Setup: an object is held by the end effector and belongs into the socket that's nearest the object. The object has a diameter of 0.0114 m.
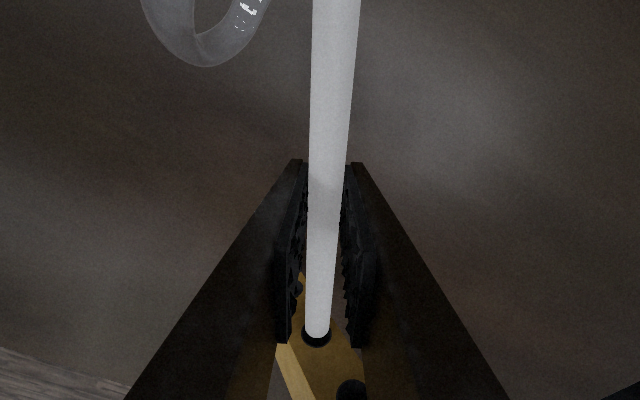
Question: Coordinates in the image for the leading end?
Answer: (316, 327)

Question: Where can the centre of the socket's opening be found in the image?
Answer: (316, 333)

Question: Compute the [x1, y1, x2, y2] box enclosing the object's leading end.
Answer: [304, 316, 329, 339]

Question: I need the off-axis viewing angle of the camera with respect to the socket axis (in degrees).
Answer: 35.6 degrees

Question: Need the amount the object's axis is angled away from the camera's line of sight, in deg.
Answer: 32.8 degrees

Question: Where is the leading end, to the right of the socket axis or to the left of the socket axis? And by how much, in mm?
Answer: right, 0.1 mm

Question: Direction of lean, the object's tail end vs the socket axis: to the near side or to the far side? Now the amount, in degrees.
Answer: near side, 3.8 degrees

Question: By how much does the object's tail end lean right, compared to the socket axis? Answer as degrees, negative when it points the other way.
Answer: -0.1

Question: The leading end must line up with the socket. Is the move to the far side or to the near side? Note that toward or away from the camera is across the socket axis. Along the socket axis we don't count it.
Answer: near side

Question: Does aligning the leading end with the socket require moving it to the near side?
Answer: yes
